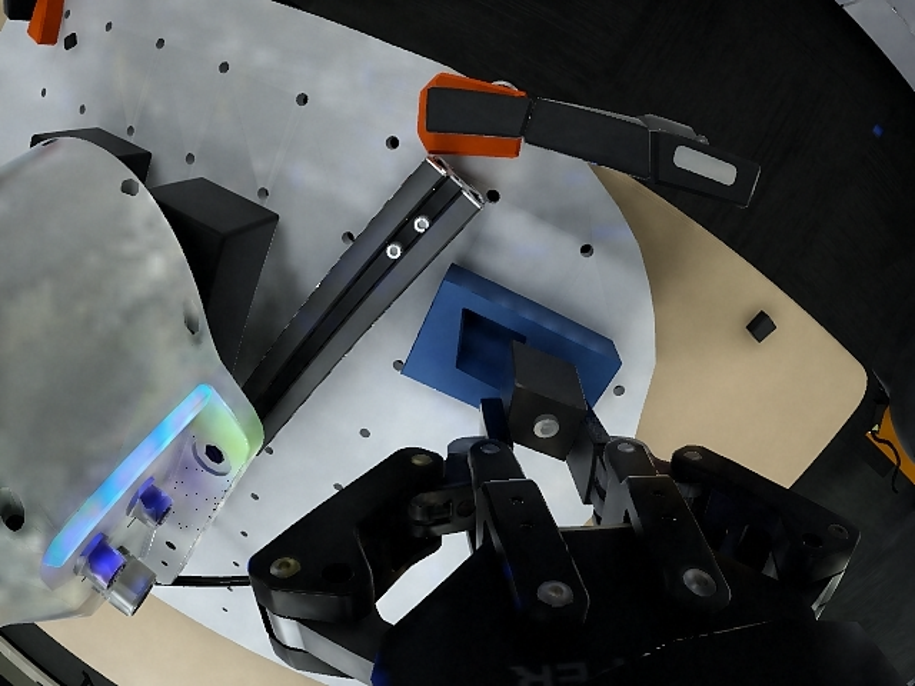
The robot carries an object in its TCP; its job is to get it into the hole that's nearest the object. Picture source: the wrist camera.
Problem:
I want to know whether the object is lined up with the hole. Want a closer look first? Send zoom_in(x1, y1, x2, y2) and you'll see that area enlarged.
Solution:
zoom_in(420, 270, 670, 520)
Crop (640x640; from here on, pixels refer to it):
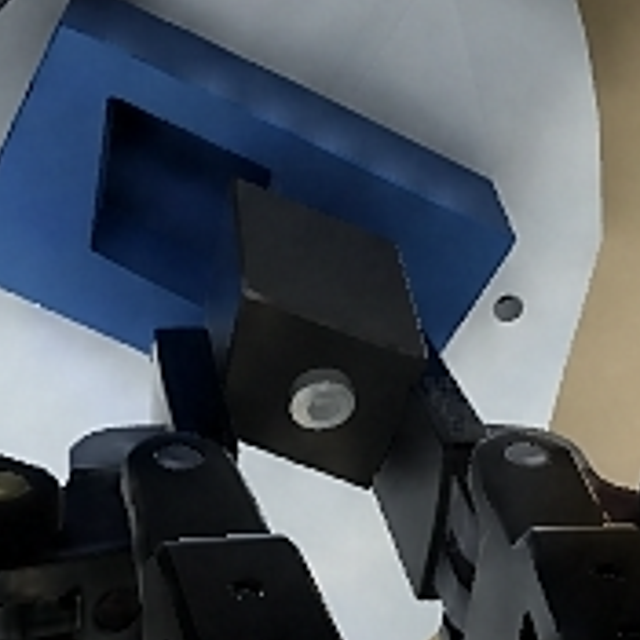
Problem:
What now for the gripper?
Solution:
Tilt the object's tail end 5° left and 10° closer to the camera, pivoting on its leading end. Shift the object 16.5 mm left and 7.0 mm closer to the camera. Then push it straight in.
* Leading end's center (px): (293, 278)
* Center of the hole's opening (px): (179, 216)
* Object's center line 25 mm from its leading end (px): (312, 401)
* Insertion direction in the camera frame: [0.12, -0.41, 0.91]
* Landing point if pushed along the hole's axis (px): (293, 264)
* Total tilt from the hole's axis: 11°
